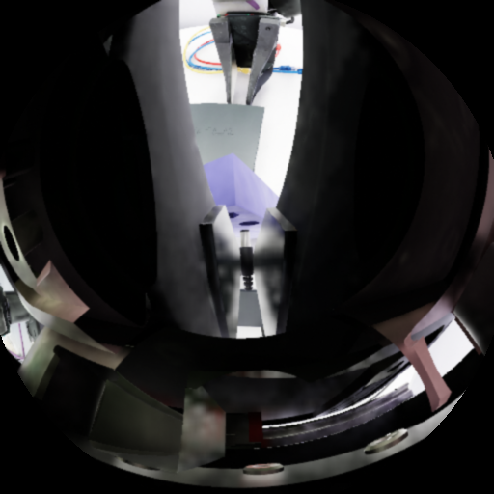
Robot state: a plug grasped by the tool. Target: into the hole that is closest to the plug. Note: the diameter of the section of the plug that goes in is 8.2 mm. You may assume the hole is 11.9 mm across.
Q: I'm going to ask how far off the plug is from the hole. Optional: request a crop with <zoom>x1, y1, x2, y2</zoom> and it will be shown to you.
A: <zoom>200, 190, 300, 290</zoom>
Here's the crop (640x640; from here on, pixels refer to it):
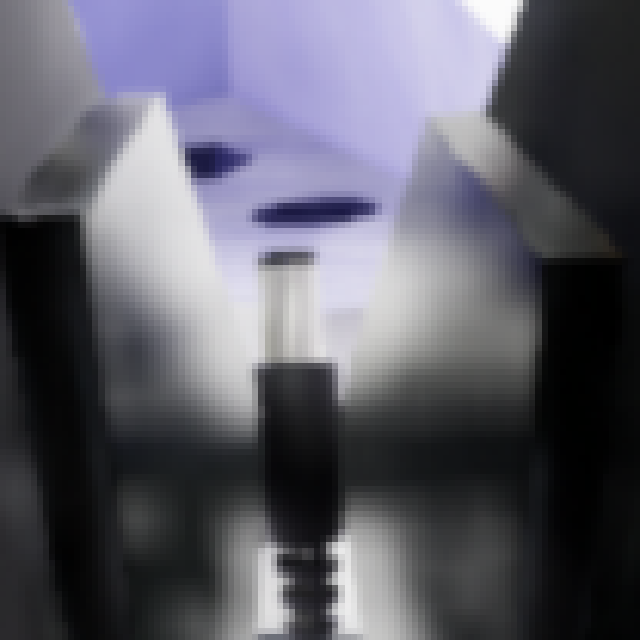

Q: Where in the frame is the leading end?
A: (287, 253)

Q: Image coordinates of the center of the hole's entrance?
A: (315, 213)

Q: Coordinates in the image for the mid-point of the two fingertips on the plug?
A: (296, 364)

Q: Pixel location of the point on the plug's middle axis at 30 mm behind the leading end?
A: (307, 574)

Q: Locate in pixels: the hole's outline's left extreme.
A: (250, 218)

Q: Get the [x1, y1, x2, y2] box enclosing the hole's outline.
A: [251, 198, 379, 226]

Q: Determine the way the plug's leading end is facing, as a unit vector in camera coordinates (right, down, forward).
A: [-0.06, -1.00, -0.02]

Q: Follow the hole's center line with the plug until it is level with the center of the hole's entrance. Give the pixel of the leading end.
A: (284, 216)

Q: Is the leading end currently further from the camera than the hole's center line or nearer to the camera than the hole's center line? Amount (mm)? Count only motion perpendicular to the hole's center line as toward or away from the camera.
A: Unclear from this view: somewhere between 10.0 mm nearer and 2.0 mm further. A closer look or another angle would help.

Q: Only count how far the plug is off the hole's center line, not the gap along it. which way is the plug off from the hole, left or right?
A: left

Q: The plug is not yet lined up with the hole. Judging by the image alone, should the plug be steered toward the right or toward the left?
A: Toward the right

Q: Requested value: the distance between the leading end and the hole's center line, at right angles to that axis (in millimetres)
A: 2.9 mm
